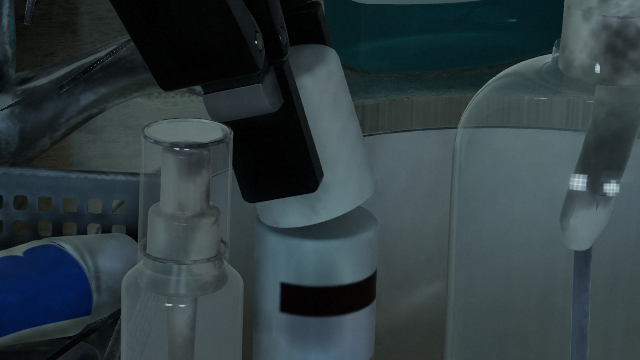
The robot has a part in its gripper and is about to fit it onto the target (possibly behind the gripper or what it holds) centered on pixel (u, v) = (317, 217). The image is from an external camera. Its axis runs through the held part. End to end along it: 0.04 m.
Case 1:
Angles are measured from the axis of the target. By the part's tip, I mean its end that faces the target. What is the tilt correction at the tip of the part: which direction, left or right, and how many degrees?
Left, 18°
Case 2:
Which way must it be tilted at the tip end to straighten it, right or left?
left
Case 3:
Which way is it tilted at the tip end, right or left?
right
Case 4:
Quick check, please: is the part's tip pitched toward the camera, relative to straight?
No
